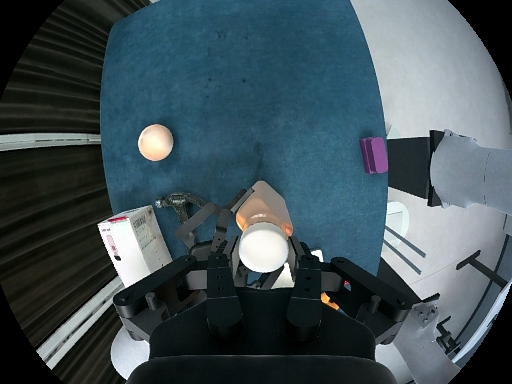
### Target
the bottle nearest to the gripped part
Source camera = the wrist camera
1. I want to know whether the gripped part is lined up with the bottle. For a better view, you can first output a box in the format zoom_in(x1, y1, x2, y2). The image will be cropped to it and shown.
zoom_in(220, 190, 320, 290)
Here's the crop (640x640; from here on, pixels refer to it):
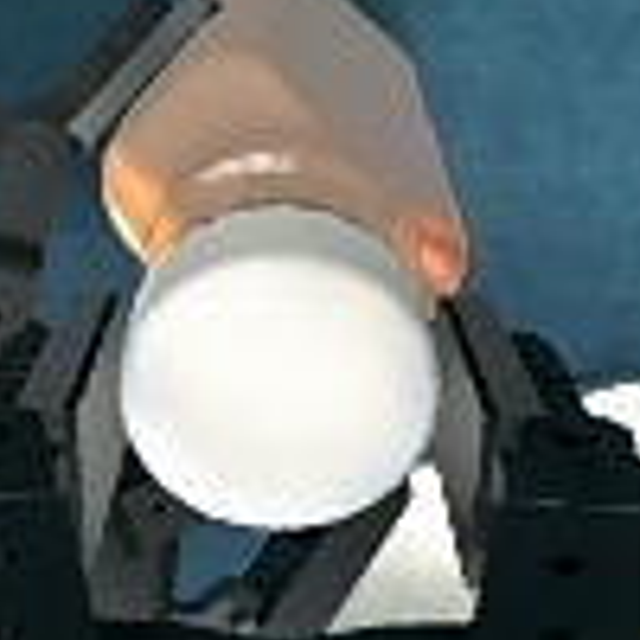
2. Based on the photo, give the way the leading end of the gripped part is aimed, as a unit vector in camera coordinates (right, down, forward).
[0.04, -0.23, 0.97]
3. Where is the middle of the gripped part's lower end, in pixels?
(280, 344)
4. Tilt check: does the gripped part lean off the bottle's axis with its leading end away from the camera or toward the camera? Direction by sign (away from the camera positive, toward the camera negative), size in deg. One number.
-1.6
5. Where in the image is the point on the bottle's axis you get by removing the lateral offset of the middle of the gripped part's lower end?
(278, 343)
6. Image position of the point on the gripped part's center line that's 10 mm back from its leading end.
(280, 382)
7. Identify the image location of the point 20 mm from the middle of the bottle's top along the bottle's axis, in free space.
(275, 377)
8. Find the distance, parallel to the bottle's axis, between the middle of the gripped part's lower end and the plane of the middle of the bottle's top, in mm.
10 mm
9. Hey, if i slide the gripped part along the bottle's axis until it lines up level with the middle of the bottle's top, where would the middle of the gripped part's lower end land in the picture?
(282, 311)
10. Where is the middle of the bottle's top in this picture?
(280, 309)
